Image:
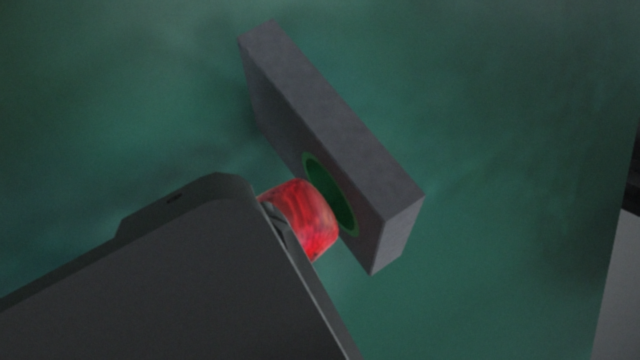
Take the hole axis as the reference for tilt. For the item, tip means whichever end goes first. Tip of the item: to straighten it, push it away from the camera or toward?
Toward
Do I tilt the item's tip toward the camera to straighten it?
Yes.
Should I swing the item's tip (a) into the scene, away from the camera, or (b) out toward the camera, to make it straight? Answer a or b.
b
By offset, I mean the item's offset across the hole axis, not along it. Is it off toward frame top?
No
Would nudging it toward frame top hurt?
No
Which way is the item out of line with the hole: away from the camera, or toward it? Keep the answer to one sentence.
It is out of line toward the camera.
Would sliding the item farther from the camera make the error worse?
No
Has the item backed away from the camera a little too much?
No
